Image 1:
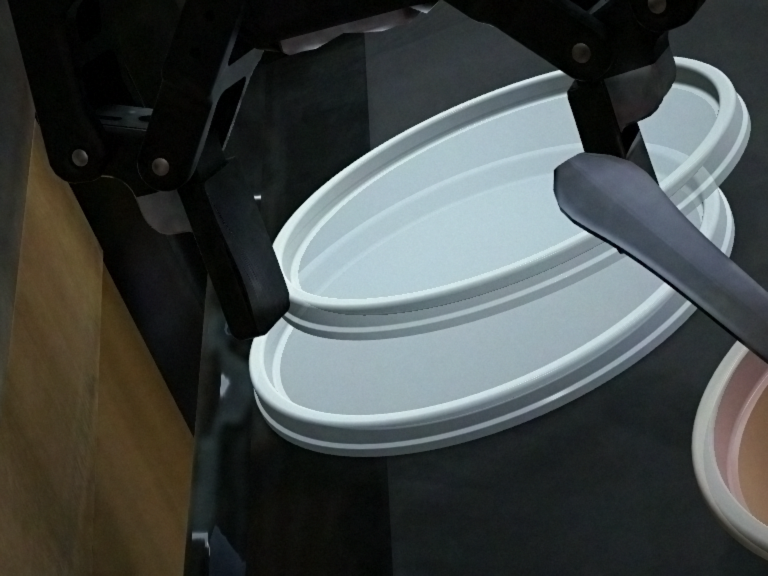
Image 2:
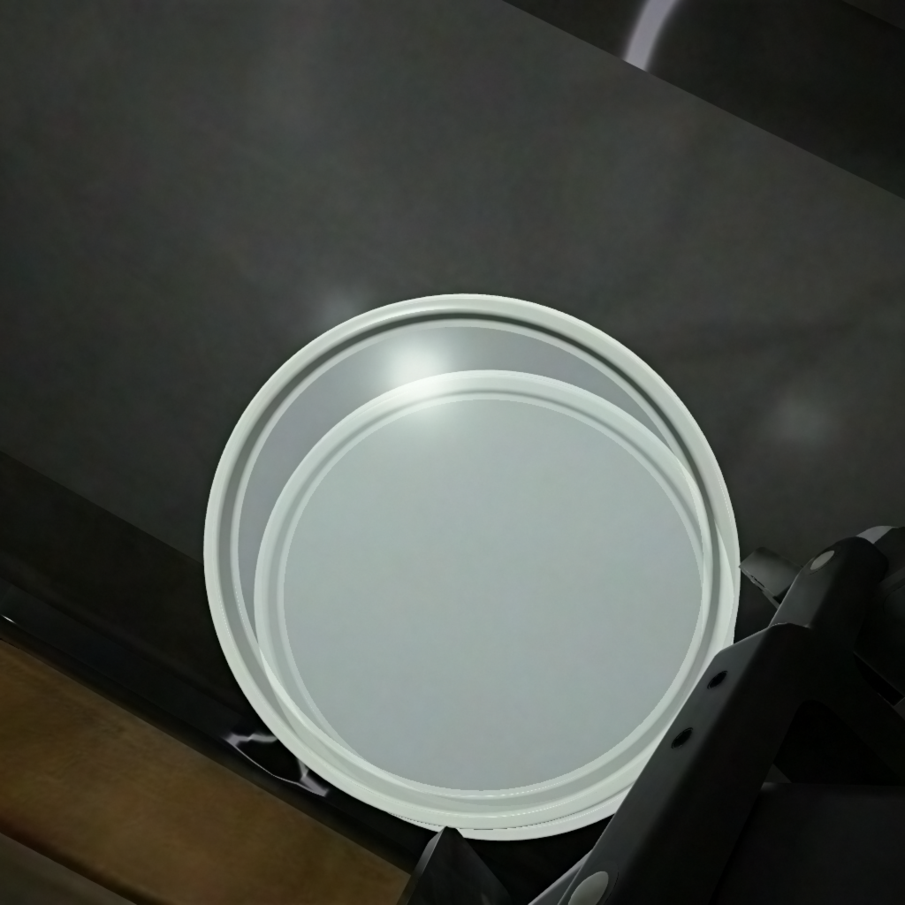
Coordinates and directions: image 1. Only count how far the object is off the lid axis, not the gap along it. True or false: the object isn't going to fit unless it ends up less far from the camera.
True

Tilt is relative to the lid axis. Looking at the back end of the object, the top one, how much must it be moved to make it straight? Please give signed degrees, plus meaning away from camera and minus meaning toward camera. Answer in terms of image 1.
-4°

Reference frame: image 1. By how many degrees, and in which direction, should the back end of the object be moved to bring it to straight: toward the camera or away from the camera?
4°, toward the camera

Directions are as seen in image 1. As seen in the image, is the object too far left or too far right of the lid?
Too far right

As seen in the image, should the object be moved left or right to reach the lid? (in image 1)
Left
